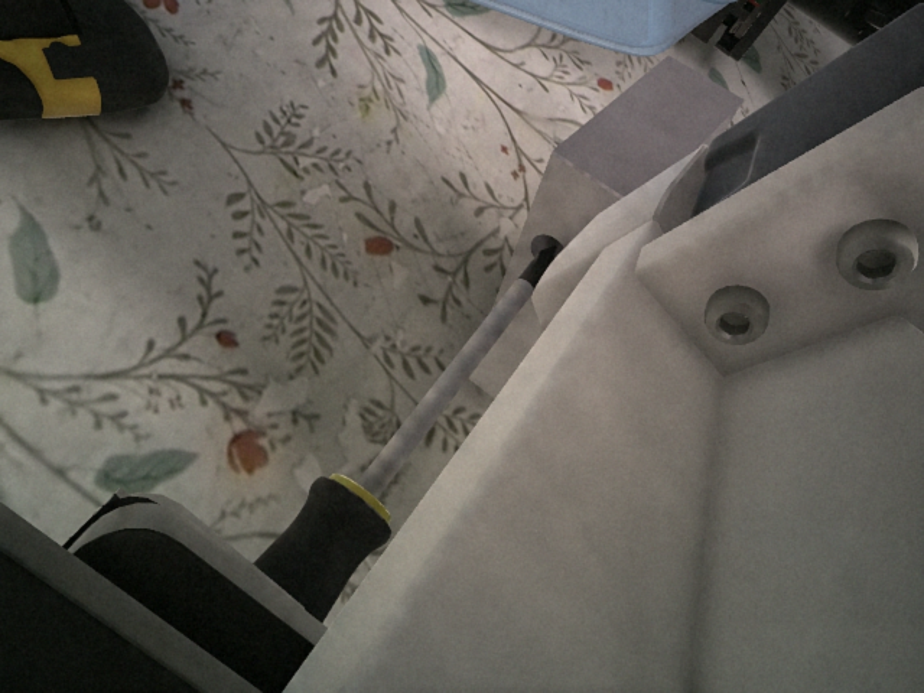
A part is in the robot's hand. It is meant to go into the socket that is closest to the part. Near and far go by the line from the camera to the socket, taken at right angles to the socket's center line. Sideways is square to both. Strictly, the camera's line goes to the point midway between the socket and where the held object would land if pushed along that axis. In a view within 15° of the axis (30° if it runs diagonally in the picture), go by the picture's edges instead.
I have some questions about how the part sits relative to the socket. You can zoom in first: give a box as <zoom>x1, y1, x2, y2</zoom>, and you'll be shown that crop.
<zoom>480, 190, 630, 340</zoom>
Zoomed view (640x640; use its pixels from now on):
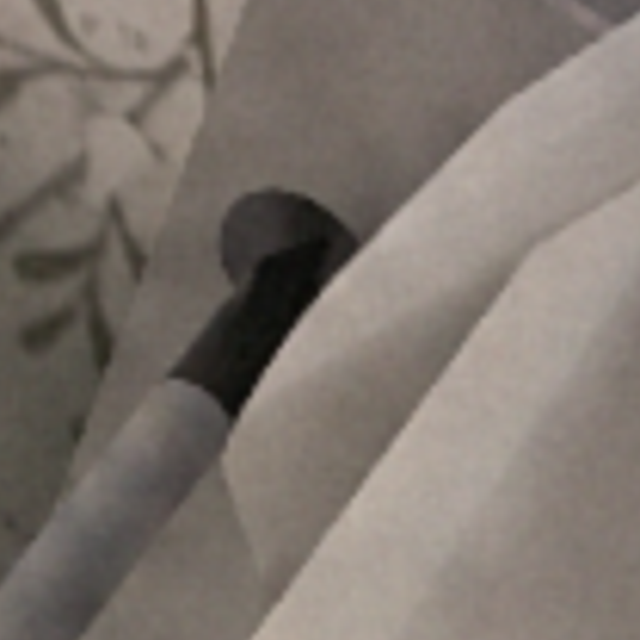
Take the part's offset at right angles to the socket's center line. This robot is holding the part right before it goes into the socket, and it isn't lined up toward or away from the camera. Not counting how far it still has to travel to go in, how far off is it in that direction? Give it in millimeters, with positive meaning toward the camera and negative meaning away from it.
+4.1 mm
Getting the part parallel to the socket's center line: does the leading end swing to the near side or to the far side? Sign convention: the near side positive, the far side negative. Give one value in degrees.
-8
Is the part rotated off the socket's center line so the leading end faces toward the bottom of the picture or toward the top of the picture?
Up
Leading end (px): [323, 242]
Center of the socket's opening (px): [294, 267]
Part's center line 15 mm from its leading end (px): [188, 418]
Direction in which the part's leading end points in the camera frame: [0.56, -0.71, 0.42]
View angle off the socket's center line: 47°
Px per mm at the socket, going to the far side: 11.8
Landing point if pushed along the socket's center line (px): [331, 234]
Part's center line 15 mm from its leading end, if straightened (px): [181, 381]
